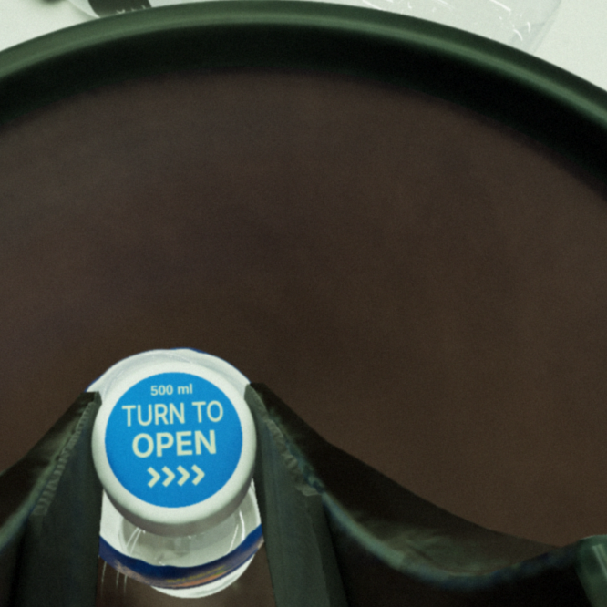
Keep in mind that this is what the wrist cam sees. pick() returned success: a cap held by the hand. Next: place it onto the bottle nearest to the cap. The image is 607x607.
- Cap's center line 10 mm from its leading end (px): (174, 443)
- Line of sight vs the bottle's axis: 17°
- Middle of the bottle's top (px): (159, 405)
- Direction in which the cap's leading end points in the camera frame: [0.04, 0.42, 0.91]
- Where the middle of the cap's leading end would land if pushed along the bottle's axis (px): (176, 457)
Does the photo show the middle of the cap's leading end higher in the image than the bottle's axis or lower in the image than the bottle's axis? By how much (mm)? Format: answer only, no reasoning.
Lower, 10.8 mm
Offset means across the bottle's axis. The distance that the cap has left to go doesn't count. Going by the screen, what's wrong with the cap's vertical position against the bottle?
It's low
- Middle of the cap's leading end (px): (176, 456)
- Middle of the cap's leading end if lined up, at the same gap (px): (158, 404)
